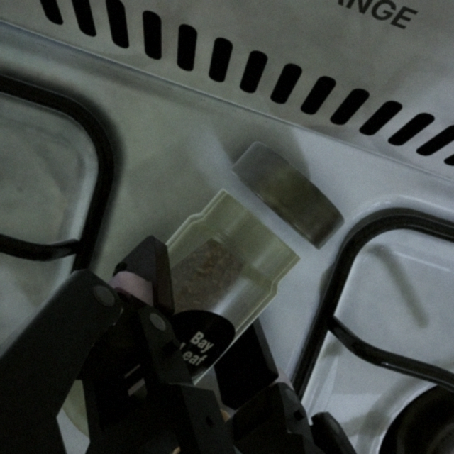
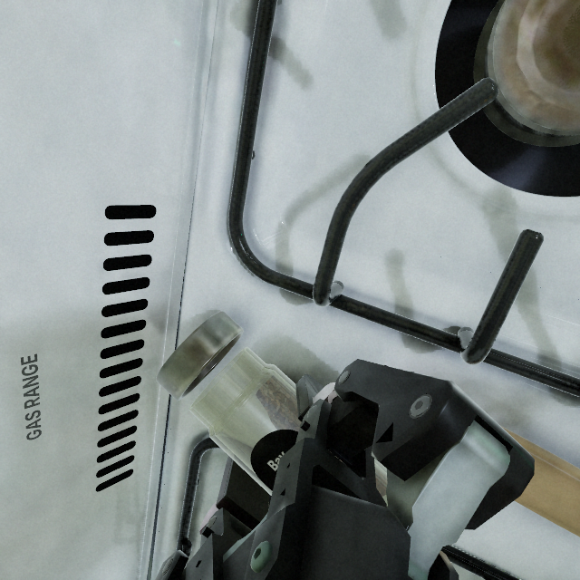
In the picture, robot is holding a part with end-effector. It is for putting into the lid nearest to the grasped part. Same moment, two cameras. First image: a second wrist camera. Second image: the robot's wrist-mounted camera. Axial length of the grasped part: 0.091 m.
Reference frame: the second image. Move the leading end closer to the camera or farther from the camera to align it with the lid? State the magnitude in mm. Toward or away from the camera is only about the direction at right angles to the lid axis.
1.6 mm farther
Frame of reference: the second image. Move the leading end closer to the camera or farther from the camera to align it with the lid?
farther
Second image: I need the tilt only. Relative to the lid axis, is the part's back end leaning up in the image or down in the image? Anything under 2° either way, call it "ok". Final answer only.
ok
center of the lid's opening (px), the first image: (273, 210)
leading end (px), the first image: (262, 222)
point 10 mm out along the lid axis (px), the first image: (255, 230)
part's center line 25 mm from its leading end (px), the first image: (216, 274)
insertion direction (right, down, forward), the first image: [0.67, -0.74, -0.09]
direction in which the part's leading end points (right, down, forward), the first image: [0.66, -0.75, -0.08]
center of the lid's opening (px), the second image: (212, 364)
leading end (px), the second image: (218, 377)
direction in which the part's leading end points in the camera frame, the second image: [-0.75, -0.66, 0.09]
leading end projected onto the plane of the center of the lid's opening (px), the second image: (209, 368)
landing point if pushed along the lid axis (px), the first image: (273, 210)
